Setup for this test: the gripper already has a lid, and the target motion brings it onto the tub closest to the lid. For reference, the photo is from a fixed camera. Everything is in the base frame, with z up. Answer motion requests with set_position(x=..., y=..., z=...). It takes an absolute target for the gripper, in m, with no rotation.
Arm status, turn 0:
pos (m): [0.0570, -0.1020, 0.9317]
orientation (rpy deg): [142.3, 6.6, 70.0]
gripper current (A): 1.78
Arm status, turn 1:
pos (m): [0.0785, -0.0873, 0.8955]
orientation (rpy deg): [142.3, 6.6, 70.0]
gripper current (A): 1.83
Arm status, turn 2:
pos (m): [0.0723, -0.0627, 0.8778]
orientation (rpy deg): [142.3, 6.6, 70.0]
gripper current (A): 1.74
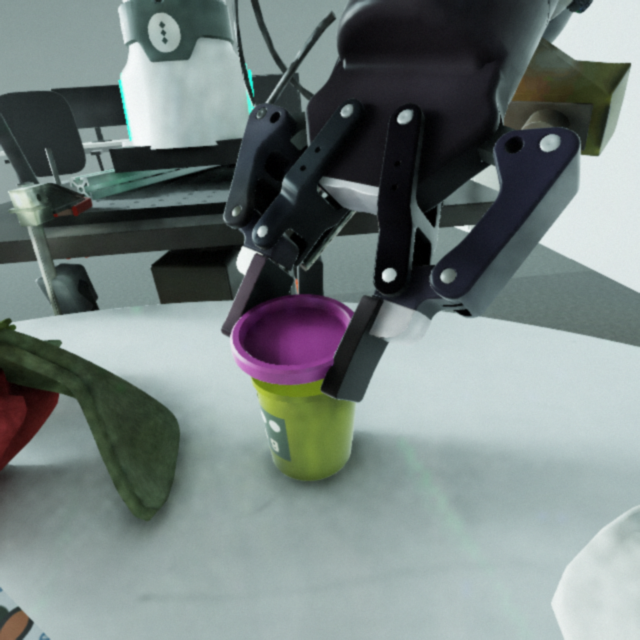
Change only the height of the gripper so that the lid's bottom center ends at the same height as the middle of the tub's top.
set_position(x=0.0723, y=-0.0627, z=0.8639)
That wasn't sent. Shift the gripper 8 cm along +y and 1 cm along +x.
set_position(x=0.0823, y=0.0173, z=0.8778)
